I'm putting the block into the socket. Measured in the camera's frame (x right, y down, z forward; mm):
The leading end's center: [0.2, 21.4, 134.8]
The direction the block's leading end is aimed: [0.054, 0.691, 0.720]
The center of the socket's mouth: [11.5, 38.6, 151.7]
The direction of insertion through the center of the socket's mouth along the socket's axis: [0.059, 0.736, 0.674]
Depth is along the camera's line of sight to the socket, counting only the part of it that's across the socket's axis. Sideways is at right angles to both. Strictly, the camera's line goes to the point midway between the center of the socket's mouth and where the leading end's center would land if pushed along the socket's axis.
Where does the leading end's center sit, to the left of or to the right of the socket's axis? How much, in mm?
9.9 mm left

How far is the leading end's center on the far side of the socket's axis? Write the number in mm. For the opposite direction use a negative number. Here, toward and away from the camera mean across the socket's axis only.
-0.7

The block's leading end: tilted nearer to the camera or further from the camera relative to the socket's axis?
further
